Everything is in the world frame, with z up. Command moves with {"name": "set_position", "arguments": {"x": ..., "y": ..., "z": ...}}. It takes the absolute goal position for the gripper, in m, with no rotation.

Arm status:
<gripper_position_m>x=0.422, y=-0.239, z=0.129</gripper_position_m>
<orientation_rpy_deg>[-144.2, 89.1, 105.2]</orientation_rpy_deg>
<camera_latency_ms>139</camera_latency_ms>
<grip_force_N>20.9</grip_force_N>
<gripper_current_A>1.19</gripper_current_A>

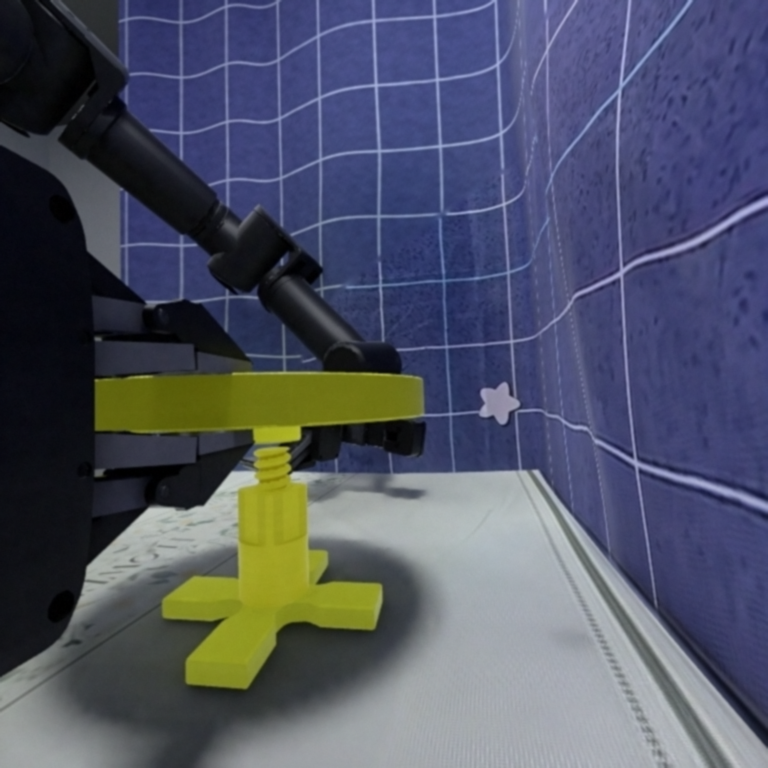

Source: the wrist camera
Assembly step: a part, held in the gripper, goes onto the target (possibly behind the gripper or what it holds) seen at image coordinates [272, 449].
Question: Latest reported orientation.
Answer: [-144.2, 89.1, 105.2]
